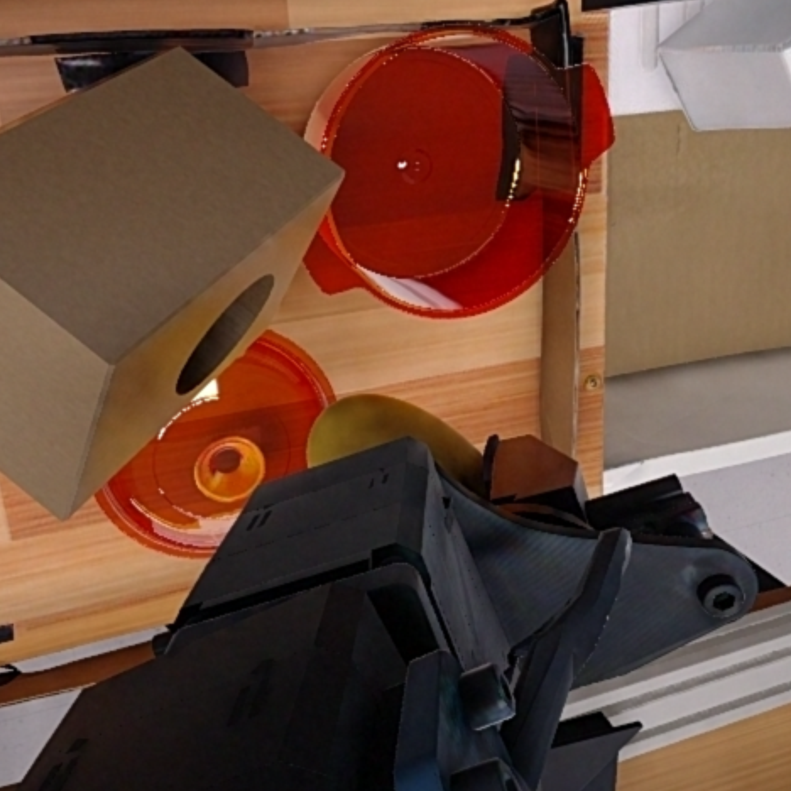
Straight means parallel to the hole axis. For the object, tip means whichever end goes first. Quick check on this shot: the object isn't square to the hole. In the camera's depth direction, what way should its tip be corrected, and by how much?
Toward the camera, 10°

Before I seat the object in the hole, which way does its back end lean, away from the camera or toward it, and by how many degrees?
Toward the camera, by 10 degrees.

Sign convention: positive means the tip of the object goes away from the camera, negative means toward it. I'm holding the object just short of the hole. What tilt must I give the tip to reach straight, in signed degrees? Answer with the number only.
-10

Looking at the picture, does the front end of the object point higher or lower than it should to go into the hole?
higher

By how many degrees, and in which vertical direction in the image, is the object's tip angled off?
4° up

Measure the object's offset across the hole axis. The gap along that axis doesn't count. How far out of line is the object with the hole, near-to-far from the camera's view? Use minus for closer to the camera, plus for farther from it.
-4.7 mm

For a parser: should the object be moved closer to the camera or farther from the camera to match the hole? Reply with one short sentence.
It should be moved farther from the camera.

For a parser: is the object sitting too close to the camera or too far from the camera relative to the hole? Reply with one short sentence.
It is too close to the camera.
